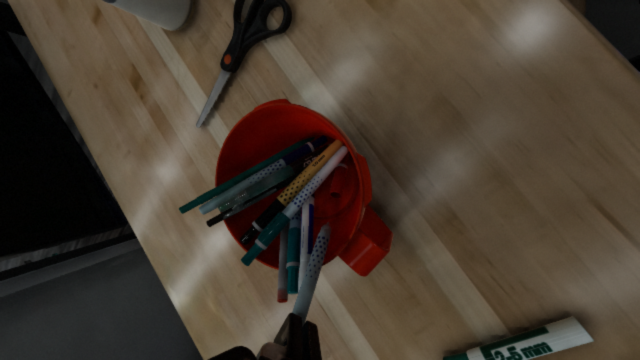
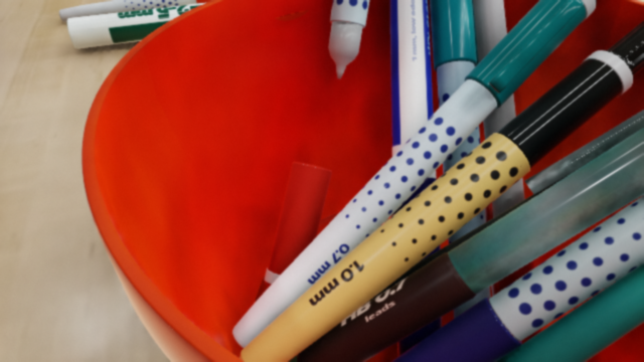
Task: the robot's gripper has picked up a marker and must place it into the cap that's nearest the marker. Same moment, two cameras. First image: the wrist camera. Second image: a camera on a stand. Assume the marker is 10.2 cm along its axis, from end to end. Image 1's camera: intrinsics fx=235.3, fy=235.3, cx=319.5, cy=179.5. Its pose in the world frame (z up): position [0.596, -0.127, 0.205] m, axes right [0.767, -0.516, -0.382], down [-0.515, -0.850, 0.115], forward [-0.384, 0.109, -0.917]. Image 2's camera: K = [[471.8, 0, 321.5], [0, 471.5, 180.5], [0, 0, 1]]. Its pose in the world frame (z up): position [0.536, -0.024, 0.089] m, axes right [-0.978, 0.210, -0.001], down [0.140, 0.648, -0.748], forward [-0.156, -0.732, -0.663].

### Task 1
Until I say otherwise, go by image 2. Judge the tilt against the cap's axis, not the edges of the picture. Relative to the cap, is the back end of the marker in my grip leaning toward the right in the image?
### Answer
No
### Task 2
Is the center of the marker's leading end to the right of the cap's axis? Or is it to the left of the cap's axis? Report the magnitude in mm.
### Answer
Right, 2 mm
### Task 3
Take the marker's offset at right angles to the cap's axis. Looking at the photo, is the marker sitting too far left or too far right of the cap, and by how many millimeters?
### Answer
Too far right, 2 mm
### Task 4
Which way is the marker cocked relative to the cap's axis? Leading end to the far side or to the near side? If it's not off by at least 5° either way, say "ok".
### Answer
Far side
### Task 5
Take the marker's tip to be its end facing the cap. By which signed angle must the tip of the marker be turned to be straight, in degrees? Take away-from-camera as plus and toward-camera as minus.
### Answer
-11°
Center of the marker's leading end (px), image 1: x=328, y=221
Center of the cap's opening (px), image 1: x=335, y=195
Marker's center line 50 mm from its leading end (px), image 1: x=311, y=276
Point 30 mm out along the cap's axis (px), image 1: x=328, y=224
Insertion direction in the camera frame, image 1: [0.23, -0.78, 0.57]
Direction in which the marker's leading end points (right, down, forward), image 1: [0.27, -0.64, 0.72]
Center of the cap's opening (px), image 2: x=312, y=166
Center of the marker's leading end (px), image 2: x=339, y=78
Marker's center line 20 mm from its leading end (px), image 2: x=350, y=6
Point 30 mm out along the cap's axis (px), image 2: x=336, y=62
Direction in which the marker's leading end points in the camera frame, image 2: [-0.15, 0.98, 0.16]
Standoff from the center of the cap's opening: 26 mm
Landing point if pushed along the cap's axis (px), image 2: x=318, y=168
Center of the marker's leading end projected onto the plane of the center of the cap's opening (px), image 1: x=334, y=196
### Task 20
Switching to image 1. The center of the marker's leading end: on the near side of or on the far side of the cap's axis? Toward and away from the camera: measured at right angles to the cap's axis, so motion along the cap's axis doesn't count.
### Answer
Far side
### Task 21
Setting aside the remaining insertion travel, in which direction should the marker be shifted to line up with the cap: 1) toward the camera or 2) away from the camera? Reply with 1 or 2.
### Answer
1
